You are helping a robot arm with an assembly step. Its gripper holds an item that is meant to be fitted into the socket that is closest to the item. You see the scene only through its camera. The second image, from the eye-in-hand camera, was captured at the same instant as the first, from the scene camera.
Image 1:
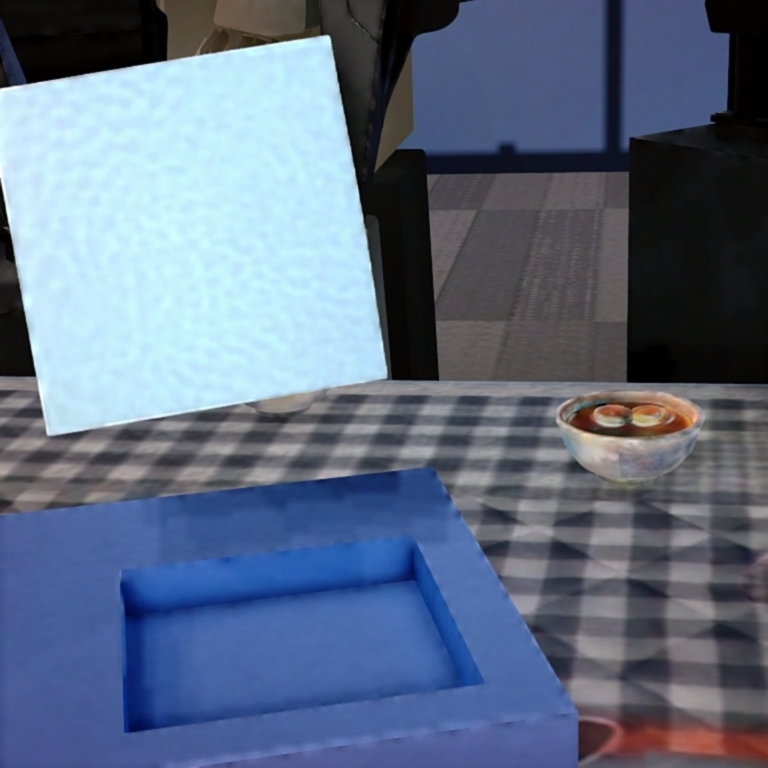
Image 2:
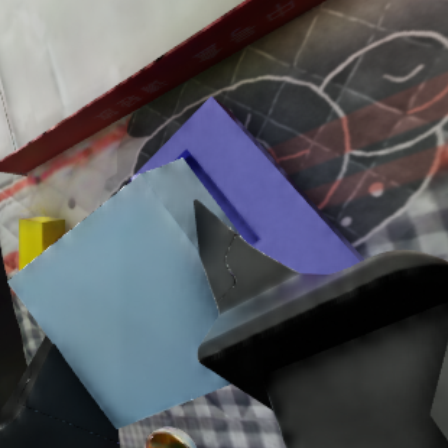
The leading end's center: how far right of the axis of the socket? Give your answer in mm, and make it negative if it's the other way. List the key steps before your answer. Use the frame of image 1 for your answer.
Leading end at [226, 395], socket at [286, 621]
Gap along the axis ≈ 42.7 mm
Pushed straight in, it lands at [243, 594]
Its miss has a component of 40.4 px left
Scale that way ≈ 5.08 px/mm
Offset = 40.4 / 5.08 = 8.0 mm
Answer: -8.0

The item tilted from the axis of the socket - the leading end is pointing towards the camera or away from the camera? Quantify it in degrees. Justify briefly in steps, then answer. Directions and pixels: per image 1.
If it were straight, the item would be seen about 71° from end-on
It's seen about 86° from end-on
Its rear end leans 86 - 71 = 15° away from the camera, so its leading end points towards the camera
Answer: towards, 15°

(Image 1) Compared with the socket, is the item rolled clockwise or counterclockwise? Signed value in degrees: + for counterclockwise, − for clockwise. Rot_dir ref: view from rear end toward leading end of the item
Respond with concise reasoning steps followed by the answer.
Across its leading end, its midline runs from [73, 421] to [378, 369]
Matched to the socket, that would run from [71, 422] to [377, 368]
So it's rolled about 5° clockwise
Answer: -5

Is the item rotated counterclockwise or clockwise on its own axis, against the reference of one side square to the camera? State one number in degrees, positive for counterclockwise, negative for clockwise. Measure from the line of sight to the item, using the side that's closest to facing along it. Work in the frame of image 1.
-3

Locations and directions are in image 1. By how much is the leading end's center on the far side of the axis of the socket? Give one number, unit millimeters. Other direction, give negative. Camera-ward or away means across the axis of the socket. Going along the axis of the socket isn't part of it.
+13.3

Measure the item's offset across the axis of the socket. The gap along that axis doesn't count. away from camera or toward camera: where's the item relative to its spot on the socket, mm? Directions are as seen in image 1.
away from camera, 13.3 mm
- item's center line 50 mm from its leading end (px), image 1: [181, 136]
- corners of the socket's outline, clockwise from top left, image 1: [119, 570], [412, 535], [486, 683], [123, 733]
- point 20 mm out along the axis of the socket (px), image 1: [279, 527]
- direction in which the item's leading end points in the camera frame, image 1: [0.16, 0.98, 0.07]
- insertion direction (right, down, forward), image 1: [0.04, 0.95, 0.32]
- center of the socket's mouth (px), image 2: [180, 226]
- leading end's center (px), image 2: [170, 250]
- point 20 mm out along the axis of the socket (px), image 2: [164, 229]
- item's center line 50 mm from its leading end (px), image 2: [136, 302]
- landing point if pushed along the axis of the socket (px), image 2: [203, 238]

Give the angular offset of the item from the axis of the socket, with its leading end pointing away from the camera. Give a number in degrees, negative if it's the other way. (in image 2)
+10
